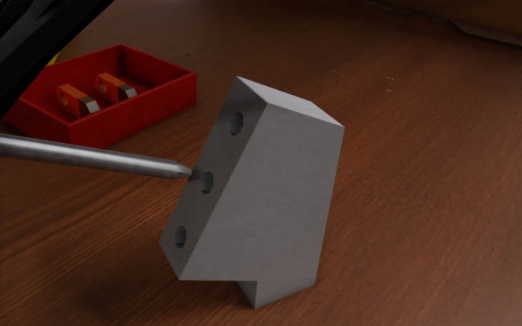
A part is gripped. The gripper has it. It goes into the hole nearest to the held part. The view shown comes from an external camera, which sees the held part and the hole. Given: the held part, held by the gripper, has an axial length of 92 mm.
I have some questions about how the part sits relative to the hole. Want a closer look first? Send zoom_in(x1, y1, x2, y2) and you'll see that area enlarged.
zoom_in(110, 110, 270, 270)
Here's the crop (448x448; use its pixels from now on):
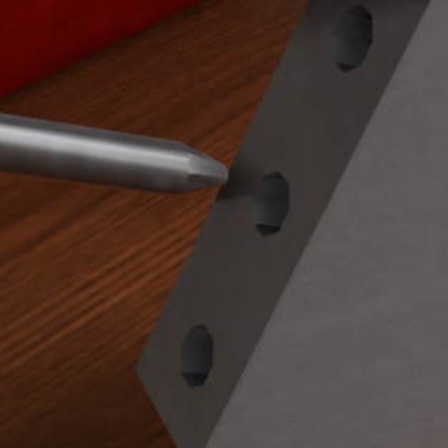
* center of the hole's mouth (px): (270, 204)
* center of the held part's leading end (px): (224, 175)
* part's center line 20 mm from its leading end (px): (86, 156)
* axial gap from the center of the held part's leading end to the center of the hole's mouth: 13 mm
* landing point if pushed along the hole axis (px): (302, 189)
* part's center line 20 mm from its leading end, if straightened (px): (87, 152)
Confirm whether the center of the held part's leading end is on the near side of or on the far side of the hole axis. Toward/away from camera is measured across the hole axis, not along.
near side
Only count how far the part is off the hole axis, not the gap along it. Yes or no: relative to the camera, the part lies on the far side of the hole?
No
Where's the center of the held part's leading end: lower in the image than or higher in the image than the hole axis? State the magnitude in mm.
3 mm higher
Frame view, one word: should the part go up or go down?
down
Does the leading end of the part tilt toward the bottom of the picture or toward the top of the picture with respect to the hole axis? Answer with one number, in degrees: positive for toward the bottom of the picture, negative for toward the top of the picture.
-1
